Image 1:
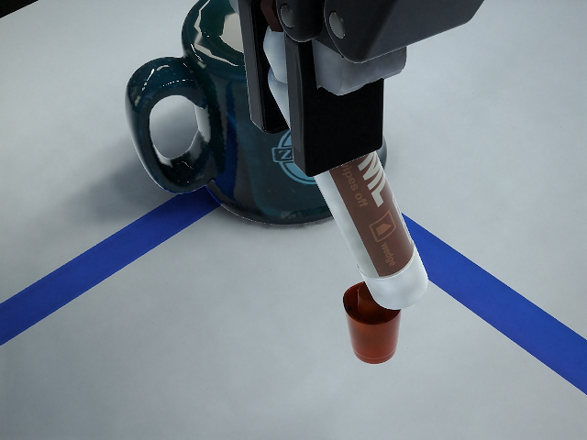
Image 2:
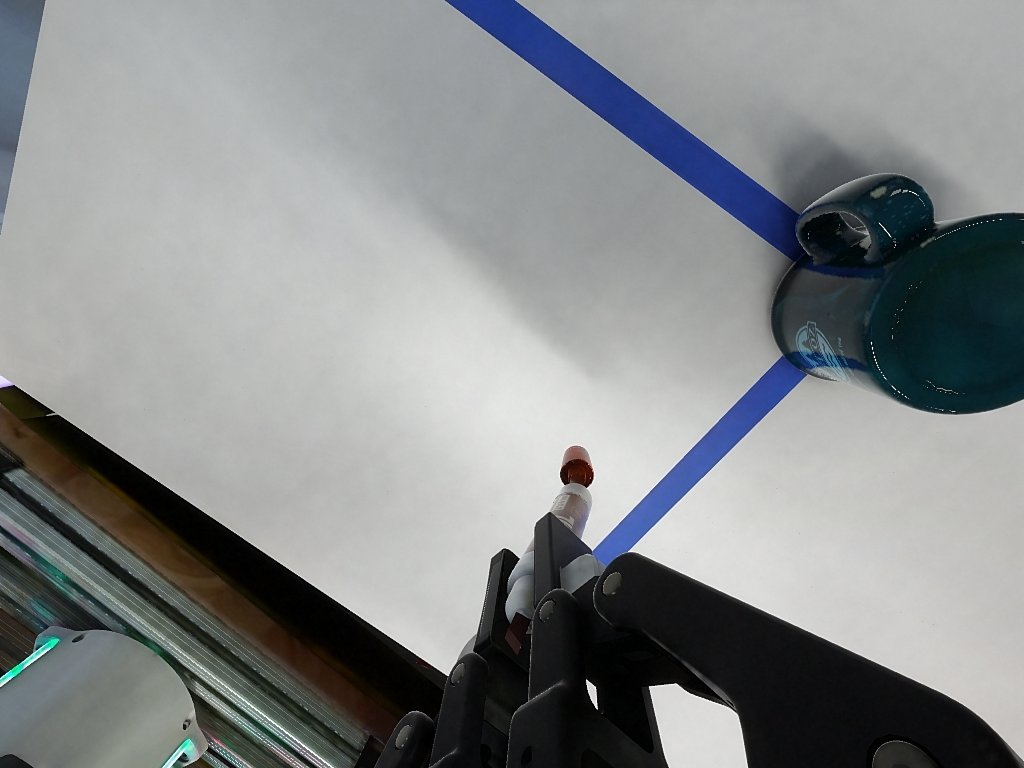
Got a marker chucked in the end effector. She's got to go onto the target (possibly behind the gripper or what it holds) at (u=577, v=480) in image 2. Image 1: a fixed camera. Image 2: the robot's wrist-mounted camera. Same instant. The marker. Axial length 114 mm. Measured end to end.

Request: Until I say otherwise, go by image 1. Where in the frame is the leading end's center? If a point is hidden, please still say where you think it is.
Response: [399, 285]
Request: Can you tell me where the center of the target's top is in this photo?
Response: [372, 290]
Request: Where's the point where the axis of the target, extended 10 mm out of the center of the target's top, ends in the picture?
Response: [371, 268]
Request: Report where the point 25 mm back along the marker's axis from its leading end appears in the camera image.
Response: [377, 236]
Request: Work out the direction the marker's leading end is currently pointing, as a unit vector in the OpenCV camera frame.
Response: [0.33, 0.60, 0.73]
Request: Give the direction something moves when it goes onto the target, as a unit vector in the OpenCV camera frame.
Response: [0.08, 0.70, 0.70]
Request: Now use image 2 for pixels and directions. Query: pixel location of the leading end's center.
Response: [575, 499]
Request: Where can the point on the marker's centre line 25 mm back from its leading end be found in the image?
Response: [567, 516]
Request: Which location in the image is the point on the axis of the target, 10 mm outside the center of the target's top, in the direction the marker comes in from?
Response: [577, 490]
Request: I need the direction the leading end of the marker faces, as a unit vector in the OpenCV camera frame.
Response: [0.29, -0.03, 0.96]
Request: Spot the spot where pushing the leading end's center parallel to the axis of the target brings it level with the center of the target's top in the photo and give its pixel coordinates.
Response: [575, 494]
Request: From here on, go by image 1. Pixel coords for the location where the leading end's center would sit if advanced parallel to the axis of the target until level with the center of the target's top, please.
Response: [399, 295]
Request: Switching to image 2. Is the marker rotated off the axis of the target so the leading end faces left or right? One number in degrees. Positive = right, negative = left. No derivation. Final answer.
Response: 8
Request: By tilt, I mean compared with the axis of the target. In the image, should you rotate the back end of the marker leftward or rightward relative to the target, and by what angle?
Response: Rightward, 8°
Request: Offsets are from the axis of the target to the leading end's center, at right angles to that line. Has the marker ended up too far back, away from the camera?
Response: Yes
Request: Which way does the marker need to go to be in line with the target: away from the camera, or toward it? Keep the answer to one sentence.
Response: It needs to go toward the camera.
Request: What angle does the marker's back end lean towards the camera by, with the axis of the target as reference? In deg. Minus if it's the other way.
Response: 14
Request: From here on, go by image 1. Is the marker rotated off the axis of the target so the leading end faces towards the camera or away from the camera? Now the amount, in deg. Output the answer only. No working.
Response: 6 degrees away
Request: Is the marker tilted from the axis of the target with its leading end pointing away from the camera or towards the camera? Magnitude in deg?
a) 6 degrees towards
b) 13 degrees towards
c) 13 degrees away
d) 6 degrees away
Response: d
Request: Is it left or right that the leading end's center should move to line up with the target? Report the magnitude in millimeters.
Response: 8.2 mm left
